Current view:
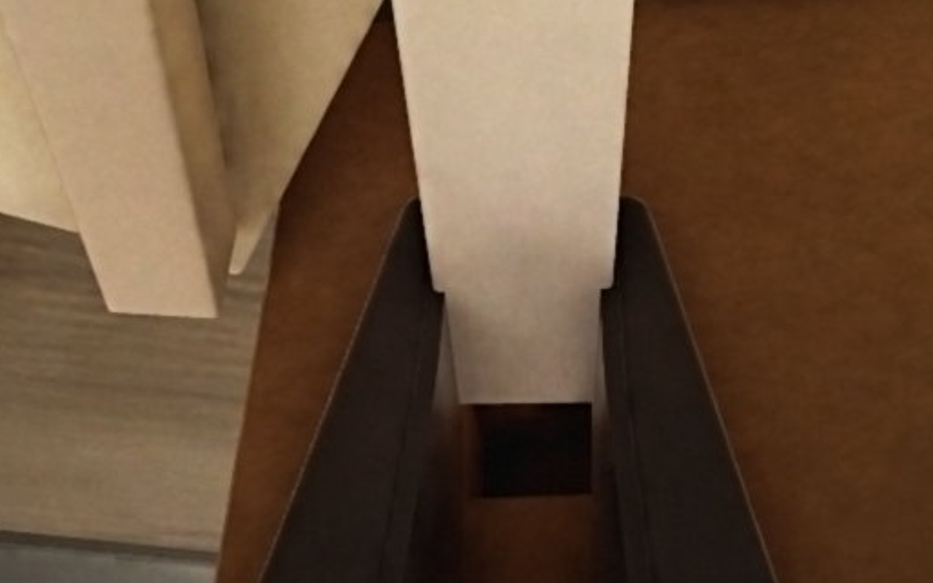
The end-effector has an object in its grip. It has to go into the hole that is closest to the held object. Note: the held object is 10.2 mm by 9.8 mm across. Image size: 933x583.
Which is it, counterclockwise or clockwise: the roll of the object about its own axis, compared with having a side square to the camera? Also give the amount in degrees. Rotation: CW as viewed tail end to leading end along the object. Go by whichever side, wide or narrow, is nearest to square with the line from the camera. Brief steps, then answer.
Across its leading end, its midline runs from [451, 343] to [601, 341]
Square to the camera, that would run from [451, 344] to [601, 340]
So it's rolled about 1° clockwise
So: clockwise, 1°
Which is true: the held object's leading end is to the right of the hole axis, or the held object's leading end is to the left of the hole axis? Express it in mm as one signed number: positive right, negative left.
0.5
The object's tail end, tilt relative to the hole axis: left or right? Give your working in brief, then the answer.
Leading end at [526, 342]
20 mm back along its center line: [520, 144]
If it were straight, that would be at [487, 150]
The difference has a component of 33.5 px right
At about 18.43 px/mm, that's 33.5 / 18.43 = 1.8 mm
Its tail end leans asin(1.8 / 20) = 5° that way, so its leading end points left
So: right
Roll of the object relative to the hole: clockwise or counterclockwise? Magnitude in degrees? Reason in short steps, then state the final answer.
Across its leading end, its midline runs from [451, 343] to [601, 341]
Matched to the hole, that would run from [452, 342] to [601, 342]
So it's rolled about 1° counterclockwise
So: counterclockwise, 1°
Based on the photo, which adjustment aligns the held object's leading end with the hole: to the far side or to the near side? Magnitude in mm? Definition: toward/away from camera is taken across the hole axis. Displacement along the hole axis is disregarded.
far side, 1.9 mm
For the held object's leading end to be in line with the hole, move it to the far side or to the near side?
far side
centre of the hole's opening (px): [535, 418]
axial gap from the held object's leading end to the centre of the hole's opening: 14.6 mm
